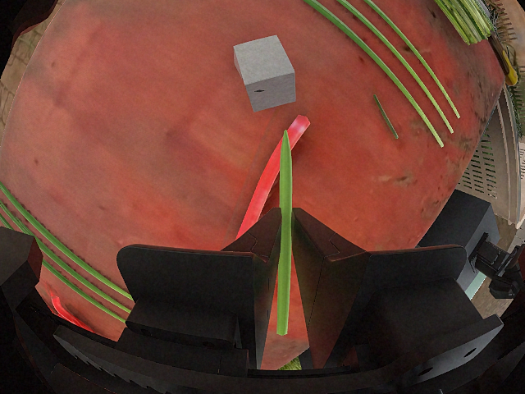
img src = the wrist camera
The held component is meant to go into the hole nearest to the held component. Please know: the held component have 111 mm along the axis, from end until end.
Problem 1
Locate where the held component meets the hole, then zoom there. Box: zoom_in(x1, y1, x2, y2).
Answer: zoom_in(200, 60, 330, 190)
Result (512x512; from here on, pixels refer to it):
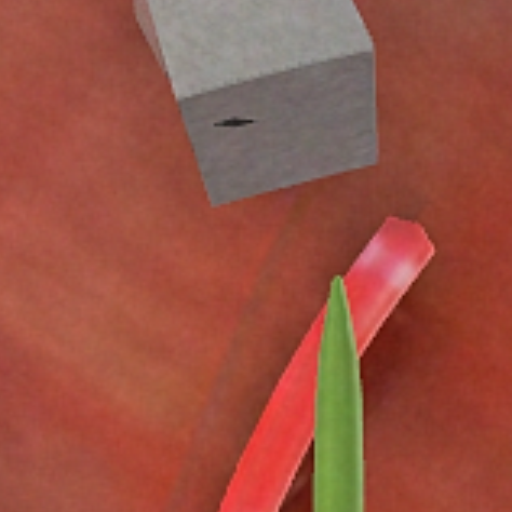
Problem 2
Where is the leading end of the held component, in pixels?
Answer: [337, 276]
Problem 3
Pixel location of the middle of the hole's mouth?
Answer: [234, 122]
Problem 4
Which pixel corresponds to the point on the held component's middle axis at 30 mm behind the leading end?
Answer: [338, 477]
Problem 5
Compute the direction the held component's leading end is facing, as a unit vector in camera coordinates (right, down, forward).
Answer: [0.03, -0.98, 0.20]
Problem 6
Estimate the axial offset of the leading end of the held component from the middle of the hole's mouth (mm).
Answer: 26 mm
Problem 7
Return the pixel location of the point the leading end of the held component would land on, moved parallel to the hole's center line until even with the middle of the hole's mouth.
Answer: [290, 141]
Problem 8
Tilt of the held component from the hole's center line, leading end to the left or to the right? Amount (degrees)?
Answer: right, 15°
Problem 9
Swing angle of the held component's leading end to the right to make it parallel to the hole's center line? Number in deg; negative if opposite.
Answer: -15
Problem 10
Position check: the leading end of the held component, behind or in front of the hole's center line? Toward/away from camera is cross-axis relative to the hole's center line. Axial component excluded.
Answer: behind
